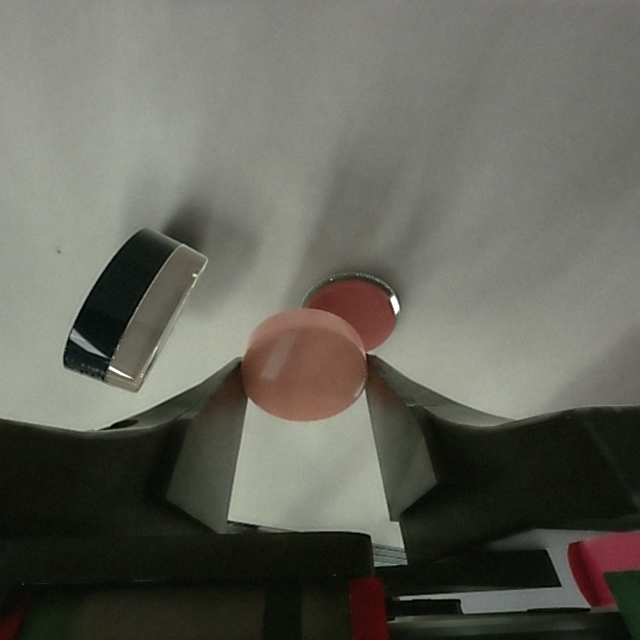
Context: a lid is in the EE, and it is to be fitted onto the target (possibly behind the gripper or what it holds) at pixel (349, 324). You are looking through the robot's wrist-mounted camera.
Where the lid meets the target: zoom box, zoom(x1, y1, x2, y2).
zoom(140, 160, 450, 470)
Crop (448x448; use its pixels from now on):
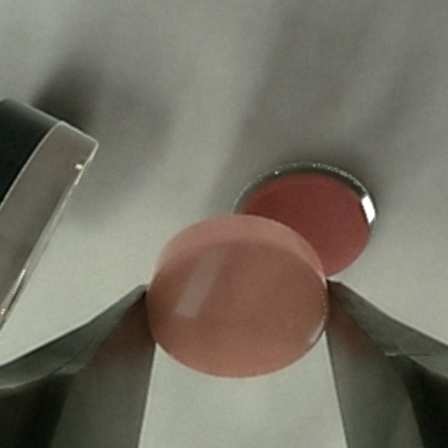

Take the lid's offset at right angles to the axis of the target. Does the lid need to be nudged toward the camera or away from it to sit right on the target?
Away from it

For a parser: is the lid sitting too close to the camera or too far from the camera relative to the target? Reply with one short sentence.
It is too close to the camera.

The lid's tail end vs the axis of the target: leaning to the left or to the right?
right

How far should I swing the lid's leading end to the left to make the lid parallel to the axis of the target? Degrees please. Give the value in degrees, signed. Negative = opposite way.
-2.5

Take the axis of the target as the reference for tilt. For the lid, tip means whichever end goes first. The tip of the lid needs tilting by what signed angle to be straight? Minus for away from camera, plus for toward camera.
+8.1°

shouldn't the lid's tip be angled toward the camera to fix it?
yes

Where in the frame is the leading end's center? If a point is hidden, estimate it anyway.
(238, 288)

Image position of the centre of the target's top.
(303, 237)

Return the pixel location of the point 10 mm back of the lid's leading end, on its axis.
(238, 309)

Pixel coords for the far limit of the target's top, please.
(301, 283)

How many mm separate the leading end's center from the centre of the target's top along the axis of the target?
26 mm

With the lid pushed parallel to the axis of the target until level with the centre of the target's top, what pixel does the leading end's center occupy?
(241, 236)

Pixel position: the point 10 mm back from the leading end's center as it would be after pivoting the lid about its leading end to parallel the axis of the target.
(236, 313)

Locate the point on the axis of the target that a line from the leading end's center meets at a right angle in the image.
(308, 290)

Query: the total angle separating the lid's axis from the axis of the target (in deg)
8.4
